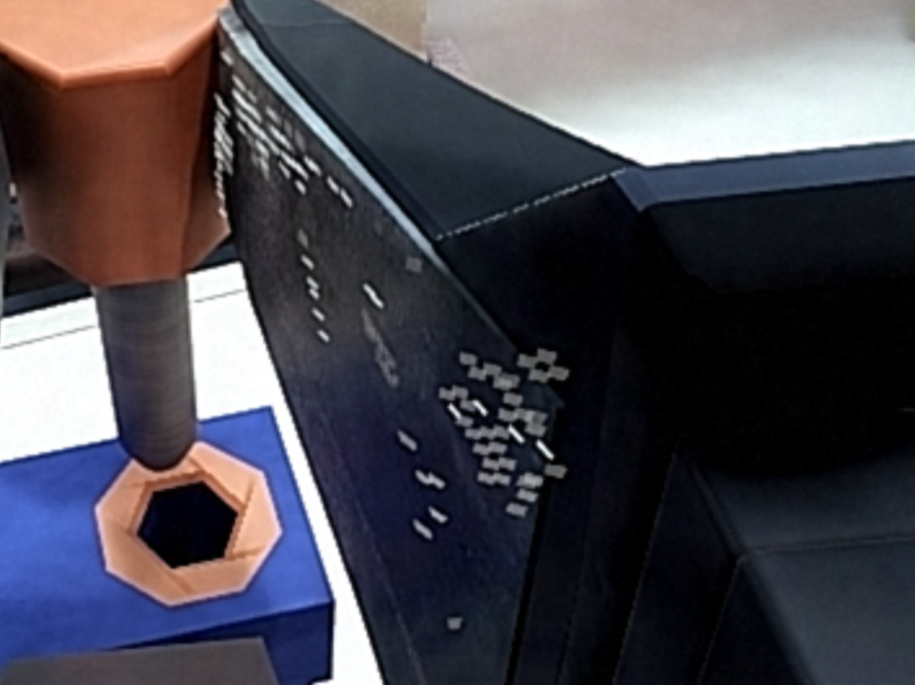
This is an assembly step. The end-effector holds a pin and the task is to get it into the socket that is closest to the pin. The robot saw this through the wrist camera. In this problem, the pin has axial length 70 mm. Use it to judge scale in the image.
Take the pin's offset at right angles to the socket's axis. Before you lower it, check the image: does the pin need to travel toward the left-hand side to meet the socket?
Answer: No
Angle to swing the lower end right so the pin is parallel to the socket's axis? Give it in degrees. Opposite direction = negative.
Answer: +1
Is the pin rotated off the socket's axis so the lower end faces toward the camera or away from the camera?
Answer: Away
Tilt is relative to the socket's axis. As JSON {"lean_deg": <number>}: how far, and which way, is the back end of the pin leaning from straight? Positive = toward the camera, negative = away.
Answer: {"lean_deg": 3}
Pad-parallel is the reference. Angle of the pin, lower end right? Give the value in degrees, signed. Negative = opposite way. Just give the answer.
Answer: 0
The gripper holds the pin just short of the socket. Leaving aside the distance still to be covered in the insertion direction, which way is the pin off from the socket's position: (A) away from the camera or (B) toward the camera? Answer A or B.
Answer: A
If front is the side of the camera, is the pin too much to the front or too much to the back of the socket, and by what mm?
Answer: Too much to the back, 4 mm.
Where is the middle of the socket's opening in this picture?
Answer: (186, 520)
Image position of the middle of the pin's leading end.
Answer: (160, 450)
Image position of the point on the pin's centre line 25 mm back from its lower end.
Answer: (145, 328)
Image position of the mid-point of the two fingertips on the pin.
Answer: (113, 34)
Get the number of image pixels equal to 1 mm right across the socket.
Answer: 7.9
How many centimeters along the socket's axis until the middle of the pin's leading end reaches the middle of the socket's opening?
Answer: 0.9 cm
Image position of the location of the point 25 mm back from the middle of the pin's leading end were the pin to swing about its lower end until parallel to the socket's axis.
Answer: (140, 319)
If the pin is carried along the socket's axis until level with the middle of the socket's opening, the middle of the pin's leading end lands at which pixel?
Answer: (166, 492)
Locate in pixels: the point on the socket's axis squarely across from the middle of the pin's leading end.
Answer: (181, 478)
